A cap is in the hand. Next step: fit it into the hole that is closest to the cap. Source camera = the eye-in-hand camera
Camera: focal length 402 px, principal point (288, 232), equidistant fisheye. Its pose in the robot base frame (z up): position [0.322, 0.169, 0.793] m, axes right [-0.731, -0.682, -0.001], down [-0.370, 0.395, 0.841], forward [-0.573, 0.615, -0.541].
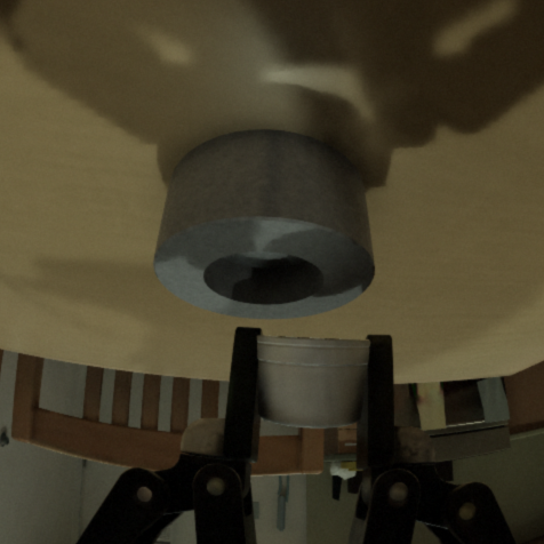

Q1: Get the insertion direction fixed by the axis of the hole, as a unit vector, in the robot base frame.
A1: [0.00, 0.00, -1.00]
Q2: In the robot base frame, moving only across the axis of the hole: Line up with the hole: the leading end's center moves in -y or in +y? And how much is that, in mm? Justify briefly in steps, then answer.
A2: Move right ≈ -14.6 mm, along [-0.73, -0.68, 0.00]
Move away from the camera ≈ -2.3 mm, along [-0.68, 0.73, 0.00]
y: -14.6 × -0.68 + -2.3 × 0.73 = 8.2 mm
Answer: +y, 8.2 mm
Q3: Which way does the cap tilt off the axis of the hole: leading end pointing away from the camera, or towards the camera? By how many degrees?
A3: towards, 18°
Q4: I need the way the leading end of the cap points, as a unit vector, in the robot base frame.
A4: [0.17, -0.26, -0.95]
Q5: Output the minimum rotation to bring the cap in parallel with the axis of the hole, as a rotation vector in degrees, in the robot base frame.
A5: [15, 10, 0]
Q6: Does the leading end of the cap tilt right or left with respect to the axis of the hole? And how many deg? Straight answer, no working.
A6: right, 3°
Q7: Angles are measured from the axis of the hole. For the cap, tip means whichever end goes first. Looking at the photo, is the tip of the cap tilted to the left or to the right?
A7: To the right.
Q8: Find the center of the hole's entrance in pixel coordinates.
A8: (263, 281)
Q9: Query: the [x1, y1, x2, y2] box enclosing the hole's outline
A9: [203, 251, 323, 304]
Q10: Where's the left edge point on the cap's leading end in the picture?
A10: (256, 335)
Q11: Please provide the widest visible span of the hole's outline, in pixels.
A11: 121 px
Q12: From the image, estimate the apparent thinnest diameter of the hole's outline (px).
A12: 53 px
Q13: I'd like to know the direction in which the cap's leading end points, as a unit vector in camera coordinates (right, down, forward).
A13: [0.05, -0.97, 0.25]
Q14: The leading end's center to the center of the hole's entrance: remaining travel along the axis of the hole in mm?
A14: 16.9 mm
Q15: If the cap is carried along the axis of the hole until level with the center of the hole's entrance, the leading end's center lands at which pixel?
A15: (312, 285)
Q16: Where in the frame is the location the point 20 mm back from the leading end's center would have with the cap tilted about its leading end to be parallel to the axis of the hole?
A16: (315, 406)
